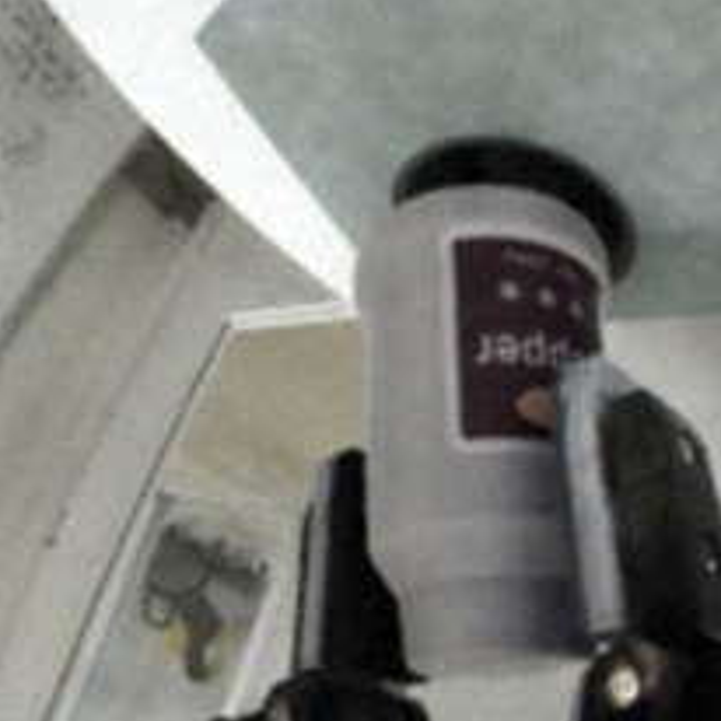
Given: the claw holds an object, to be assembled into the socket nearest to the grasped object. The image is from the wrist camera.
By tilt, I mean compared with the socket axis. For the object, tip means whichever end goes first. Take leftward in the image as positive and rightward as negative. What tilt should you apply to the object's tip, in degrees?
-16°

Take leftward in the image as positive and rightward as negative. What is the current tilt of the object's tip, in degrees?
16°

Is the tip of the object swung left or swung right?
It's swung left.

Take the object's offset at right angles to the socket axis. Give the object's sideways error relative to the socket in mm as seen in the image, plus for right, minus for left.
-3.5 mm

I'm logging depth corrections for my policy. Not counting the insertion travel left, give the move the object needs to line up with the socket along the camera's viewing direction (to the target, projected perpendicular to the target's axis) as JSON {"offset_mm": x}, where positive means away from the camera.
{"offset_mm": 6.7}

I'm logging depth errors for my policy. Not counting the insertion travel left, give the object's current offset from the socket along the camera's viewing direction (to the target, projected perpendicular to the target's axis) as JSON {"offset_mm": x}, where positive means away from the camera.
{"offset_mm": -6.7}

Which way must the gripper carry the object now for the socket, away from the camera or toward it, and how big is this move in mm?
Away from the camera, 6.7 mm.

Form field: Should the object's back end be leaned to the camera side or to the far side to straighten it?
The back end should be leaned 3° to the far side.

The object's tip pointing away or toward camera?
away

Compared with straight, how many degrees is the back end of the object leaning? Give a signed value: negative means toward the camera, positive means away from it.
-3°
